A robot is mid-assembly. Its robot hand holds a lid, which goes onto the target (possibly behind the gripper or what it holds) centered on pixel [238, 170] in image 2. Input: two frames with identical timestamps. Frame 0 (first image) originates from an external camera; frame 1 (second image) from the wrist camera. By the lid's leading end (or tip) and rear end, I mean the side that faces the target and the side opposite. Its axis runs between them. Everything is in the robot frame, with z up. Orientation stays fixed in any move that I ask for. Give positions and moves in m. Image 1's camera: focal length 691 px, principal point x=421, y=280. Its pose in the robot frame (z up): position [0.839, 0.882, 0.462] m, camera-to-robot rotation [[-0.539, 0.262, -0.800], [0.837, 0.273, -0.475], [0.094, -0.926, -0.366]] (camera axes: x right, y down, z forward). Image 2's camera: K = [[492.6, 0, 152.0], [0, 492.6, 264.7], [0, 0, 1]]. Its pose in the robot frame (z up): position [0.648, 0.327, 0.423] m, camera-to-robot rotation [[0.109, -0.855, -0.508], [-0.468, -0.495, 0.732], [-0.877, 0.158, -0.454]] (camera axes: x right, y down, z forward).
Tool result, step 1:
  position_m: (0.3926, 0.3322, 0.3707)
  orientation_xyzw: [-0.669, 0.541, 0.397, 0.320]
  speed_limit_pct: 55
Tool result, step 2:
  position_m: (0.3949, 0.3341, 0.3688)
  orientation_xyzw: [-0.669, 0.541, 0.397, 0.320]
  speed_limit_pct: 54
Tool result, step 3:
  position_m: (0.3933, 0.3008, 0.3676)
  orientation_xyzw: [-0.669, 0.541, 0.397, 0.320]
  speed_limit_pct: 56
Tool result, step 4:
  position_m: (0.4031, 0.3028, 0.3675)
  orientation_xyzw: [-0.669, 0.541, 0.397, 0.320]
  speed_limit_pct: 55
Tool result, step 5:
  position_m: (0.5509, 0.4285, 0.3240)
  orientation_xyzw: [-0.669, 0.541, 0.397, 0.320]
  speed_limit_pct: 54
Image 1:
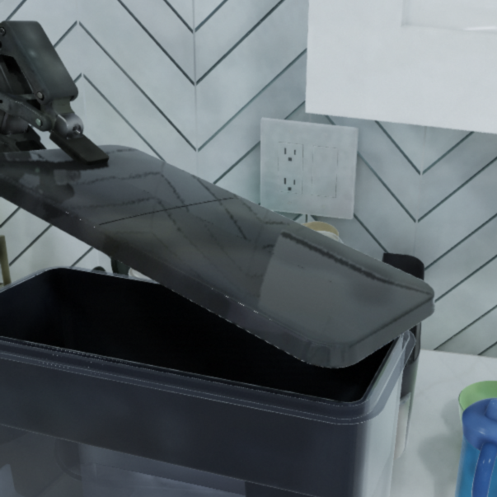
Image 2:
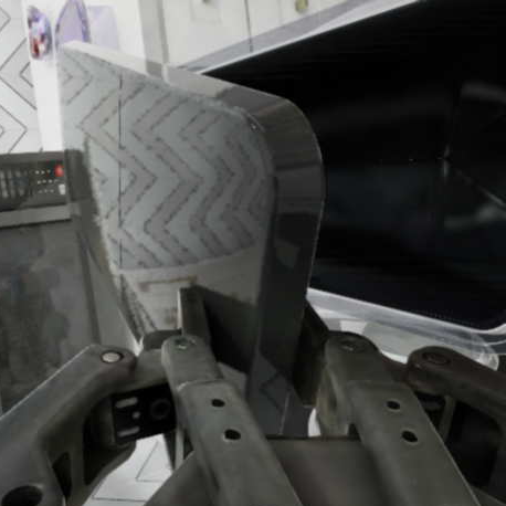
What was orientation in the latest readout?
[-0.669, 0.541, 0.397, 0.320]
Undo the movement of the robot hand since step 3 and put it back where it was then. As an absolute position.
(0.3933, 0.3008, 0.3676)
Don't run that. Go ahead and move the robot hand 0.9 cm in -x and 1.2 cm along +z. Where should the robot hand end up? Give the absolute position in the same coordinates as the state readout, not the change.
(0.5419, 0.4285, 0.3360)
